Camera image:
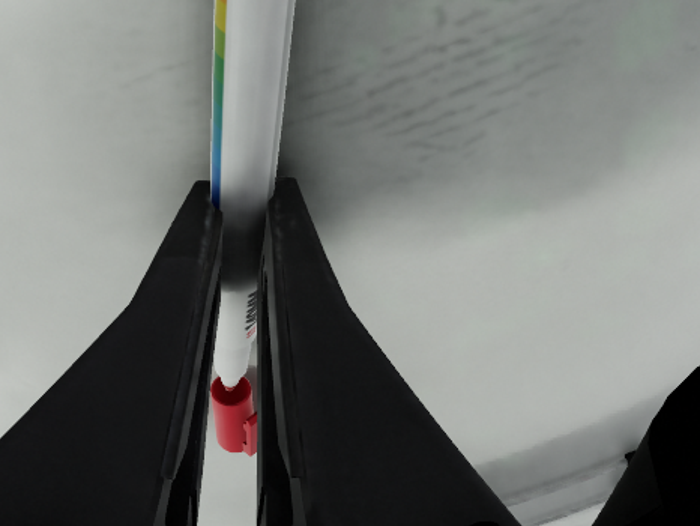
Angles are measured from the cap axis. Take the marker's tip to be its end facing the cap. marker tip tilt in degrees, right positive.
-3
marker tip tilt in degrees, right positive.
-3
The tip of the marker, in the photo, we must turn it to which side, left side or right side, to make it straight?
right
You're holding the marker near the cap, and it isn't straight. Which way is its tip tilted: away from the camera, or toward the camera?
away
